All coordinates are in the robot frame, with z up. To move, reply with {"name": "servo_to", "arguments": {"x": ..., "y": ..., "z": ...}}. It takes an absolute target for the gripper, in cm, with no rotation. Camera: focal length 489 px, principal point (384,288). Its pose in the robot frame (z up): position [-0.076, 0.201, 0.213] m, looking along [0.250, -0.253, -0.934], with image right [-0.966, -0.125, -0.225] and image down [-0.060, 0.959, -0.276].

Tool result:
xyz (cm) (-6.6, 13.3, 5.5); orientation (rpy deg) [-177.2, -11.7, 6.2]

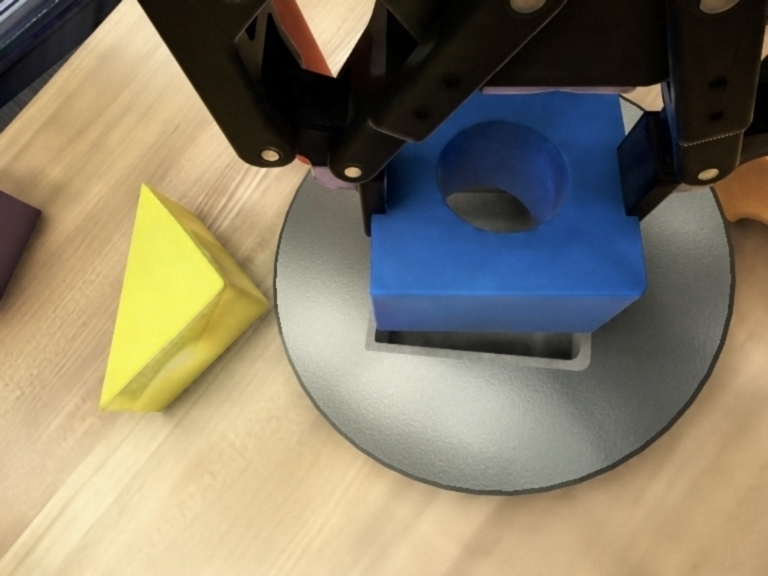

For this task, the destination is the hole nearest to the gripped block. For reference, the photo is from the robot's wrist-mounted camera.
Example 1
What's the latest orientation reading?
[-177.2, -11.7, 6.2]

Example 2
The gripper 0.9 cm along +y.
{"name": "servo_to", "arguments": {"x": -6.6, "y": 14.2, "z": 5.5}}

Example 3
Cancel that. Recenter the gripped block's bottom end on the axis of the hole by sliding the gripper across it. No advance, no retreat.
{"name": "servo_to", "arguments": {"x": -6.5, "y": 13.7, "z": 5.5}}
